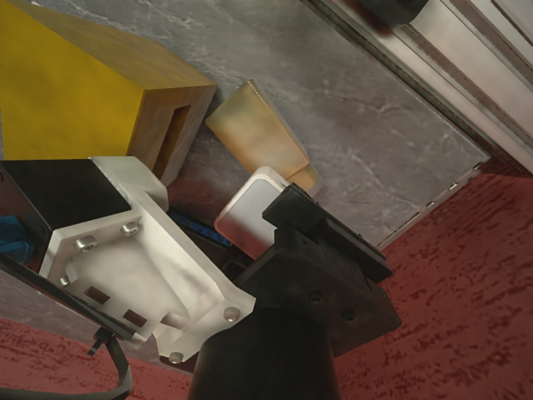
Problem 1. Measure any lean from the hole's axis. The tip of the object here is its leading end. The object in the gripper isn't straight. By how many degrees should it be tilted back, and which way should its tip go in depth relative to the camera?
2°, tip toward the camera

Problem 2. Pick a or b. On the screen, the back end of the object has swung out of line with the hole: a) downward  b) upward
a

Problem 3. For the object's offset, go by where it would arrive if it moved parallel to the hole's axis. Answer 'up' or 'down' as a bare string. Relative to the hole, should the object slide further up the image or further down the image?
up

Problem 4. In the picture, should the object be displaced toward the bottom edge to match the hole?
No

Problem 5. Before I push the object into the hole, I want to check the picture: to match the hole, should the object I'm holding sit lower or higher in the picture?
higher
